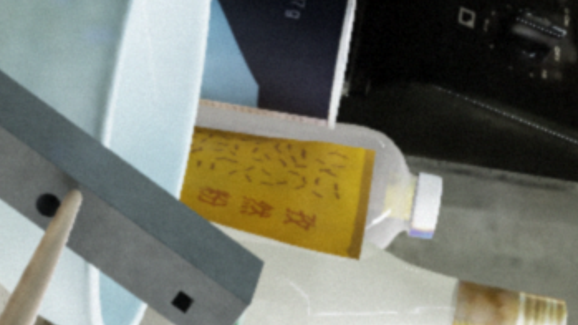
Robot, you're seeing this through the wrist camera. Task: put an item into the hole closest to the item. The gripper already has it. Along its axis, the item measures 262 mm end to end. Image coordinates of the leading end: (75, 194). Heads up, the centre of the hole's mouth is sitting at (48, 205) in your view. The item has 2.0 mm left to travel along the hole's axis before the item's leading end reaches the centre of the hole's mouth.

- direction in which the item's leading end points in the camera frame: [-0.04, -0.24, 0.97]
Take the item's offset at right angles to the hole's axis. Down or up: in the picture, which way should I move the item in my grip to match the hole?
down
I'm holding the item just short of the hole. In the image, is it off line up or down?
up
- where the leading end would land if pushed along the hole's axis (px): (77, 192)
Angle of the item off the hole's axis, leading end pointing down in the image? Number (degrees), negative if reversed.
0
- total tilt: 8 degrees
